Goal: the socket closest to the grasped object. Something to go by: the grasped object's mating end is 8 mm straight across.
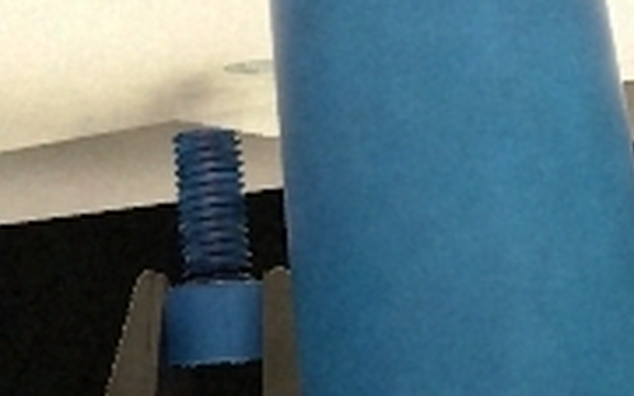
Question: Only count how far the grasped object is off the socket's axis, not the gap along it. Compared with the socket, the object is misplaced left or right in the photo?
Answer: Left
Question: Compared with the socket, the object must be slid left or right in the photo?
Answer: Right
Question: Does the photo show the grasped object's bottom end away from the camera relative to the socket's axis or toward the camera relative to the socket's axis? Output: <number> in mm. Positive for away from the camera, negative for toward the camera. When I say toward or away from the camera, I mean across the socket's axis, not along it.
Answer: -5
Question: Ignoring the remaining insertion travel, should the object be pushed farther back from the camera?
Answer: Yes.
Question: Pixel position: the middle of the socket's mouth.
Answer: [260, 68]
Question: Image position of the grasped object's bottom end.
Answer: [206, 136]
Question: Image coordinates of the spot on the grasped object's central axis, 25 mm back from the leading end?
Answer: [224, 360]
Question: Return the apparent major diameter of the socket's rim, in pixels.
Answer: 74 px
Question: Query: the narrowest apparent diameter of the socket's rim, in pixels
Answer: 16 px
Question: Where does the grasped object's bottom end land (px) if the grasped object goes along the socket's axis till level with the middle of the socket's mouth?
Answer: [202, 63]
